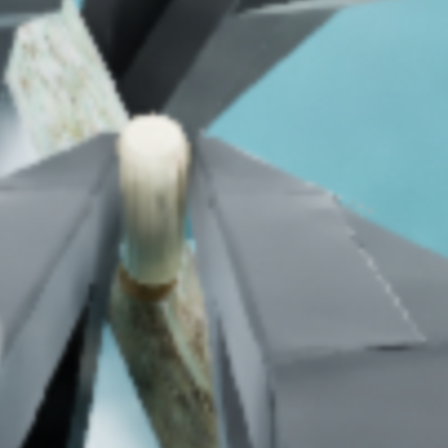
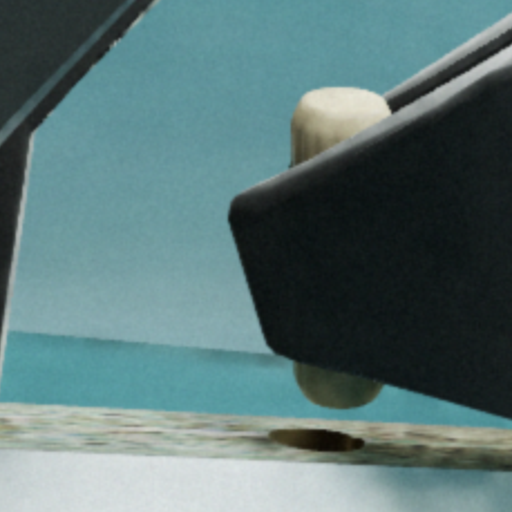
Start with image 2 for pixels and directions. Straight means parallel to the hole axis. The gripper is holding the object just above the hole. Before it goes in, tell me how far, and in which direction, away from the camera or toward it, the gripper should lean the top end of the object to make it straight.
15.6 degrees, away from the camera

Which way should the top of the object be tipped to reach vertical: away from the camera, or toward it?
away

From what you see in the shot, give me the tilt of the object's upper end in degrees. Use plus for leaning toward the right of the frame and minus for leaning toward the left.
-2.7°

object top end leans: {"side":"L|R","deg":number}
{"side":"L","deg":2.7}

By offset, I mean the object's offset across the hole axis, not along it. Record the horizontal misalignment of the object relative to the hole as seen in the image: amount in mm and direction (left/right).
1.8 mm right

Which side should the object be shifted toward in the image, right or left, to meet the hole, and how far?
Left, 1.8 mm
